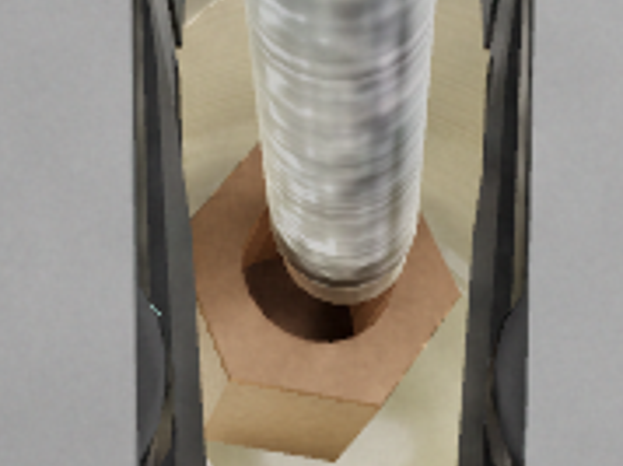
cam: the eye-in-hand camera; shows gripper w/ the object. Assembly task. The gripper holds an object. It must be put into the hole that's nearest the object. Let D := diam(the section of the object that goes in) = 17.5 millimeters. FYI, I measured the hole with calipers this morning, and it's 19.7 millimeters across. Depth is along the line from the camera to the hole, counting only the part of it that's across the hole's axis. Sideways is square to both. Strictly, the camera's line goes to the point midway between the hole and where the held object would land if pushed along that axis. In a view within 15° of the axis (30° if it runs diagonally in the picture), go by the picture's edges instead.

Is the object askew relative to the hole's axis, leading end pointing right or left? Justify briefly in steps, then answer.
Leading end at [344, 248]
50 mm back along its center line: [340, 53]
If it were straight, that would be at [457, 58]
The difference has a component of 103.1 px left
At about 10.21 px/mm, that's 103.1 / 10.21 = 10.1 mm
Its rear end leans asin(10.1 / 50) = 12° that way, so its leading end points right
Answer: right
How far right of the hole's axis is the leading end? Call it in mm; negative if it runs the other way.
1.6
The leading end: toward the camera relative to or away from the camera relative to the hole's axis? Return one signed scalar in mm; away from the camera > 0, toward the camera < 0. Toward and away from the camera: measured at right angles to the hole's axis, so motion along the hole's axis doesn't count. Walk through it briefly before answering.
Leading end at [344, 248], hole at [318, 265]
Gap along the axis ≈ 2.0 mm
Pushed straight in, it lands at [340, 254]
Its miss has a component of 21.7 px away from the camera
Scale that way ≈ 7.22 px/mm
Offset = 21.7 / 7.22 = 3.0 mm
Answer: 3.0
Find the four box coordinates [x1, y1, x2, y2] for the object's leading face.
[284, 192, 404, 306]
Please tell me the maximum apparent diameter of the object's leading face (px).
120 px
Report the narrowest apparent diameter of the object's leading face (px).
113 px
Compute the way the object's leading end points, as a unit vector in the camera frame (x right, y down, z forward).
[0.06, 0.56, 0.83]
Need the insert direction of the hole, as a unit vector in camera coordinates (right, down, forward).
[-0.17, 0.55, 0.82]
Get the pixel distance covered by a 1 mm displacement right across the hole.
8.0
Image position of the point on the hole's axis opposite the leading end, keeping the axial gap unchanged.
[322, 260]
